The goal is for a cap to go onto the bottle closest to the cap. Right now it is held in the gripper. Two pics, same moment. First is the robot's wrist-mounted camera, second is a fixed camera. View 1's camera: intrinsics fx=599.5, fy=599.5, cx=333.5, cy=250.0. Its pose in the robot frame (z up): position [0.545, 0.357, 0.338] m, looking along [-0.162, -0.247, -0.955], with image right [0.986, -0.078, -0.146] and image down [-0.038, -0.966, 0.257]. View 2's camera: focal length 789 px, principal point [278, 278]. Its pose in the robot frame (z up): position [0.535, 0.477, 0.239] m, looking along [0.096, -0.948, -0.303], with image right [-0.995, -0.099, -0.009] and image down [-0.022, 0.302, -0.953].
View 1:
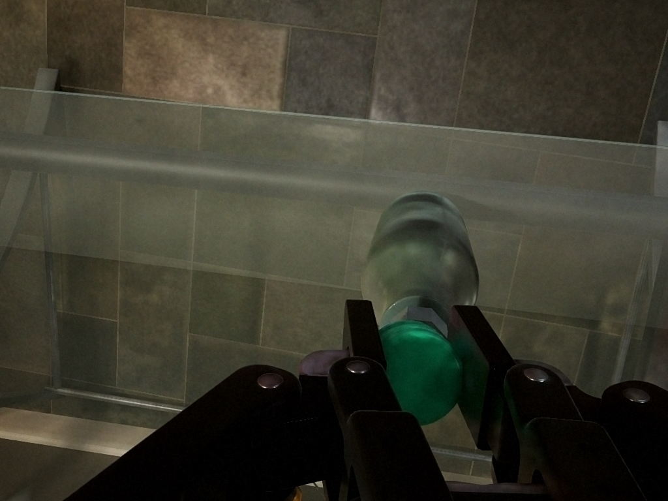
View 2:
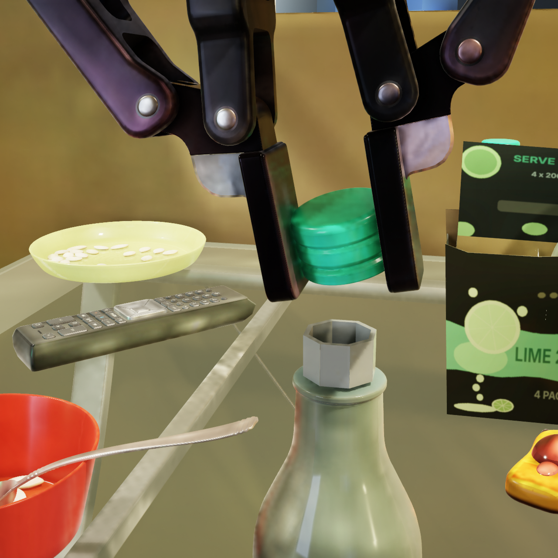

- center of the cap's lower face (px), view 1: [405, 364]
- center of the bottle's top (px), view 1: [416, 348]
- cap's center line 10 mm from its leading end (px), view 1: [413, 374]
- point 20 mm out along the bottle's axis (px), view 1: [415, 377]
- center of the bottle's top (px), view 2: [340, 332]
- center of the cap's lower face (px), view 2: [350, 261]
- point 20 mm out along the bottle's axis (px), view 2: [341, 260]
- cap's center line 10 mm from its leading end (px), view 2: [342, 226]
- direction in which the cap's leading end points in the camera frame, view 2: [0.25, 0.87, 0.42]
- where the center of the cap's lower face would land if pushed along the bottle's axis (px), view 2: [349, 338]
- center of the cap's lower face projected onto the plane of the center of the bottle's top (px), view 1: [408, 334]

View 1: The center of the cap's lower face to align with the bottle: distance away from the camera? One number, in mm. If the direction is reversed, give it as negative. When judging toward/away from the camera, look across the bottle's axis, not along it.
4

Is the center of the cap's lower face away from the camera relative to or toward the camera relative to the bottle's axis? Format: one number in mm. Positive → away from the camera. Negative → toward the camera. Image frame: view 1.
-4

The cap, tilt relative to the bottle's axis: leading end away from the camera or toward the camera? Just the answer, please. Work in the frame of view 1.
away

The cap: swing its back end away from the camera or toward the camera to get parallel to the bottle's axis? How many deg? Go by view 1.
away, 11°

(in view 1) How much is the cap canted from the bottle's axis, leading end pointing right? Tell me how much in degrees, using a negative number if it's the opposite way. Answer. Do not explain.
-12

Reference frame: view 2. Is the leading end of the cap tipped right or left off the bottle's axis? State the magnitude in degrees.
right, 13°

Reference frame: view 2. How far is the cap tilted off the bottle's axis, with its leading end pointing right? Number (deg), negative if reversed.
13

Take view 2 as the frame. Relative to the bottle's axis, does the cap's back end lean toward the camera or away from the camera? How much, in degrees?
toward, 10°

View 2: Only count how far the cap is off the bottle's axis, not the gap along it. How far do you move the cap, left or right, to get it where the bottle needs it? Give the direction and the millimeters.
2 mm left
